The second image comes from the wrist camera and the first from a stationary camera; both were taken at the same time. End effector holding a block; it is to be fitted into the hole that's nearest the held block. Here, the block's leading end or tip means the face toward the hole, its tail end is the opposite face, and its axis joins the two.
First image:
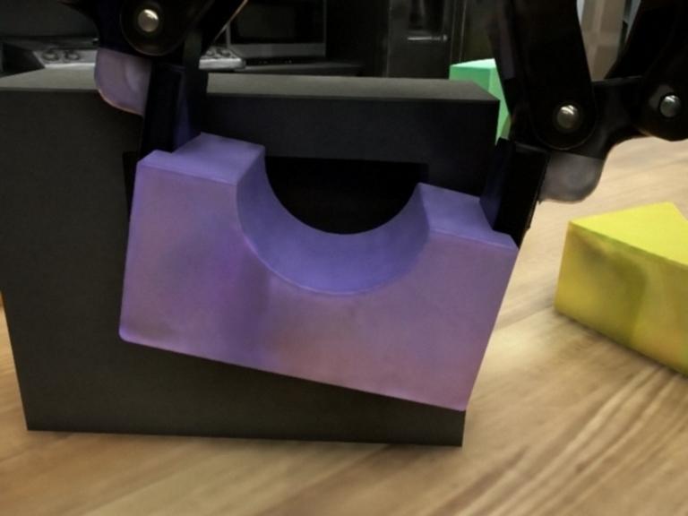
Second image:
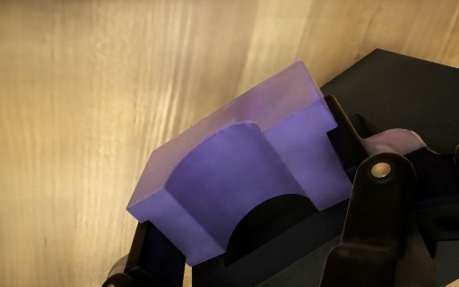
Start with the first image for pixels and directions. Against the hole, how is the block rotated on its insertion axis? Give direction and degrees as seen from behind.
Clockwise 11°
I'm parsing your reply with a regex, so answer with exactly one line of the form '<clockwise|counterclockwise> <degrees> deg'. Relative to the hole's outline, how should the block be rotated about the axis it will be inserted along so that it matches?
counterclockwise 11 deg
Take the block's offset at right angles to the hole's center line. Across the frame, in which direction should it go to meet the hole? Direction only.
left
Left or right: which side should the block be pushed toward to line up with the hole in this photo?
left
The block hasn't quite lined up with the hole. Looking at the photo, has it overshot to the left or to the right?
It has overshot to the right.
